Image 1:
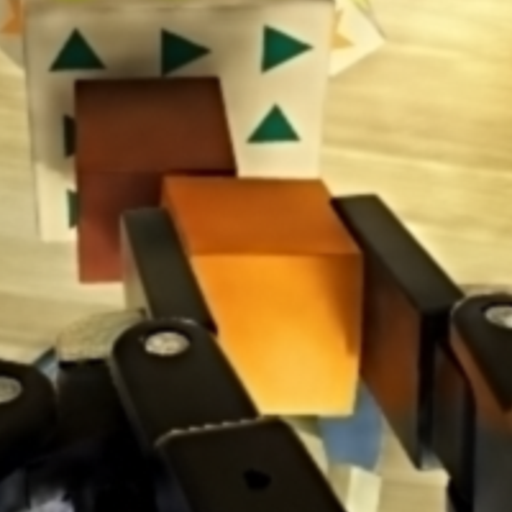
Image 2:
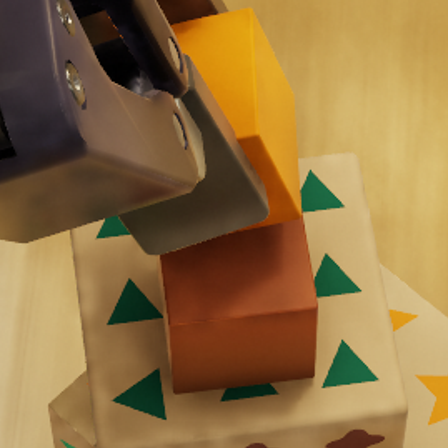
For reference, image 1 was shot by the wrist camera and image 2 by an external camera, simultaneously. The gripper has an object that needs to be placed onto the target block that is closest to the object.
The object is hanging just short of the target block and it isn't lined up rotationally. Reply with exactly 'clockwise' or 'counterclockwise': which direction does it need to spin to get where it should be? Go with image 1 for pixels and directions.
counterclockwise
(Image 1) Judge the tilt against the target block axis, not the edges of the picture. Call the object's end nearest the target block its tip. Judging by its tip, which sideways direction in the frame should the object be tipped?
Right
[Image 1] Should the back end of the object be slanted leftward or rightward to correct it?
It should be slanted leftward.
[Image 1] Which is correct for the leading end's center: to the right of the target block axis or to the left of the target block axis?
right
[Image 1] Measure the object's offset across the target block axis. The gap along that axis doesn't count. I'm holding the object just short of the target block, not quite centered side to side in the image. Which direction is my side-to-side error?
Rightward.
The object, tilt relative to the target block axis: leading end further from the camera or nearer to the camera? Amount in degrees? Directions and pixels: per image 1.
further, 15.7°
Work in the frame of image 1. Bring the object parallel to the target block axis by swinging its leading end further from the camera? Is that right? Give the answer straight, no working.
no
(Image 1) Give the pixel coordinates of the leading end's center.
(235, 249)
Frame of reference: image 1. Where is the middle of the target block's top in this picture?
(155, 229)
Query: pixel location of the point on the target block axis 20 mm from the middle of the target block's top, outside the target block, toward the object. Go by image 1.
(164, 323)
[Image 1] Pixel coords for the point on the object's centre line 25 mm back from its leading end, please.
(273, 335)
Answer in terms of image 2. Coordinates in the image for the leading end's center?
(225, 170)
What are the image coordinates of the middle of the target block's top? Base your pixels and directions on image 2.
(234, 249)
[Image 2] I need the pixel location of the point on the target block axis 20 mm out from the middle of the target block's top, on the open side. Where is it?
(233, 186)
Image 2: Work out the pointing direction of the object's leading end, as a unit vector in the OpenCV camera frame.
[0.27, 0.54, 0.80]
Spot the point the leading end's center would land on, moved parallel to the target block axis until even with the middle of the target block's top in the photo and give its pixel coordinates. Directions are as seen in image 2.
(225, 186)
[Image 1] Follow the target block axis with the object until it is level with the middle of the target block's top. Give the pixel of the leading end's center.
(231, 228)
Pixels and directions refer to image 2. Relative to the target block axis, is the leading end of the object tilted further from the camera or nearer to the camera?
nearer
